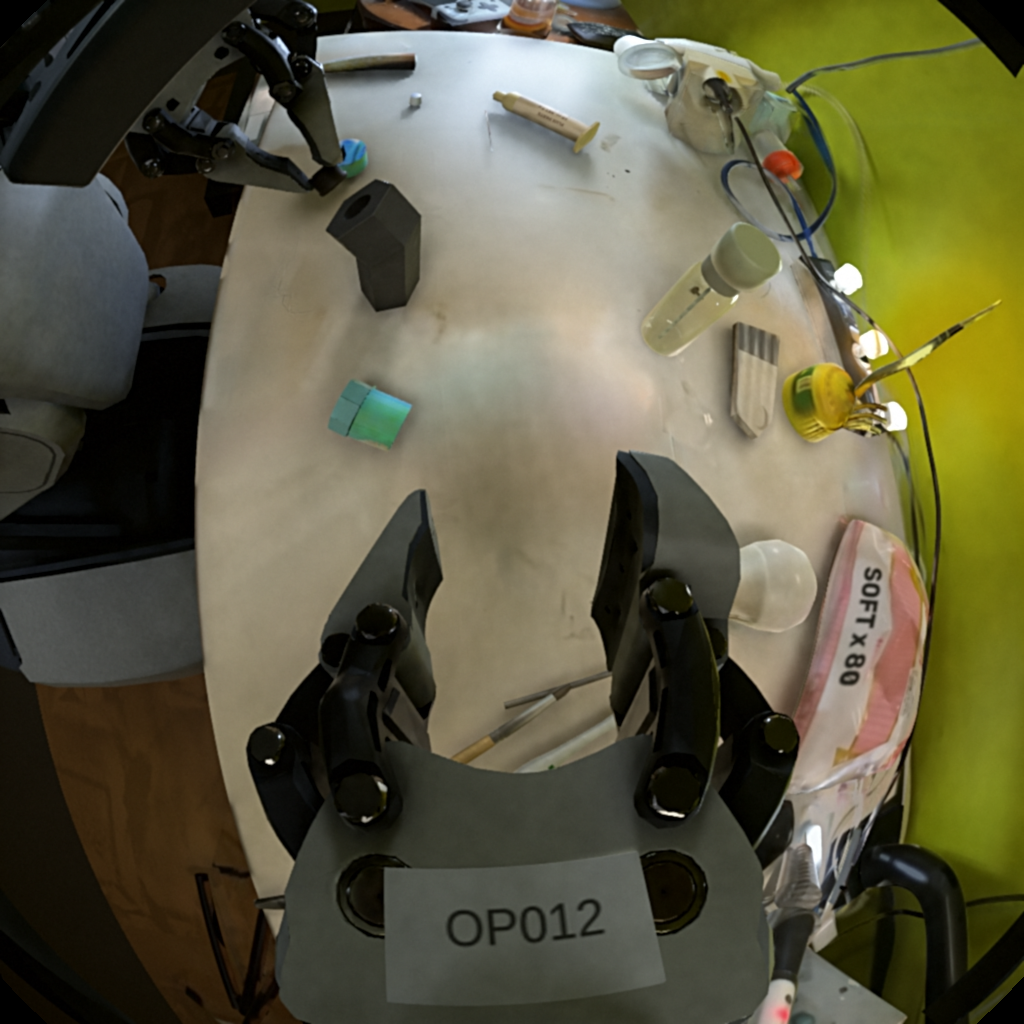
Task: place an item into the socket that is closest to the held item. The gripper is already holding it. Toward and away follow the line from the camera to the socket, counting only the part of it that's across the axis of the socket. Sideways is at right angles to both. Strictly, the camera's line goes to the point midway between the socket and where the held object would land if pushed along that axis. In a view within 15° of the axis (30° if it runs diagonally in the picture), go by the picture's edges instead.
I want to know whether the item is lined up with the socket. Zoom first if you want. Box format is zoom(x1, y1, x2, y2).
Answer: zoom(300, 150, 400, 250)
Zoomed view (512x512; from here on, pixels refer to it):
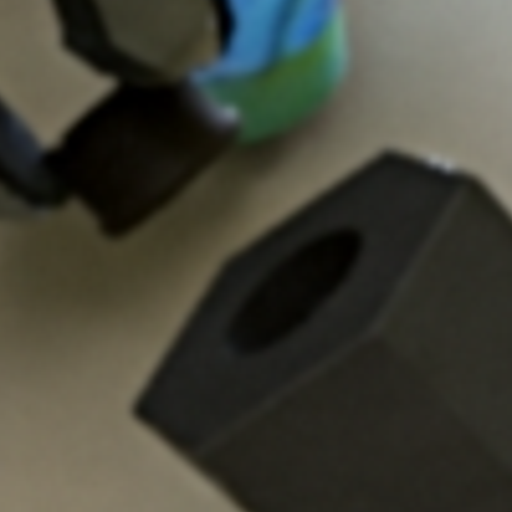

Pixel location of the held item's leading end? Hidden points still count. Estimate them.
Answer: [178, 183]

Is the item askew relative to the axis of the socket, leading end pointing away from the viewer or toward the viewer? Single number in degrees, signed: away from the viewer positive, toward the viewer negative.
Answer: -11.7

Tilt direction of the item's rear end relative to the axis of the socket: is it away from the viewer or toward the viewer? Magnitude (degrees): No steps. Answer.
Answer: away, 11.7 deg

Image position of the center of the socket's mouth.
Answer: [292, 291]

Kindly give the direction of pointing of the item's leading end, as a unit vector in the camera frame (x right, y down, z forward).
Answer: [0.51, 0.42, 0.75]

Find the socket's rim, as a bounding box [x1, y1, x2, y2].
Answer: [224, 227, 362, 356]

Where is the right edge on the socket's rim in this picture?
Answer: [358, 230]

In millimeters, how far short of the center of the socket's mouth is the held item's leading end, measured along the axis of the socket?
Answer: 17.9 mm

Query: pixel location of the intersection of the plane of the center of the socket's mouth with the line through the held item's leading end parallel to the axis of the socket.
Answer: [300, 300]

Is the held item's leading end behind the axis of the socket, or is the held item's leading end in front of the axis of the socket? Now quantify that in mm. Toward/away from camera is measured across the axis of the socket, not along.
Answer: in front, 3.4 mm

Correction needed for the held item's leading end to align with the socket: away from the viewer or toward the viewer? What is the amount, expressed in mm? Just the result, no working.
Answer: away, 3.4 mm
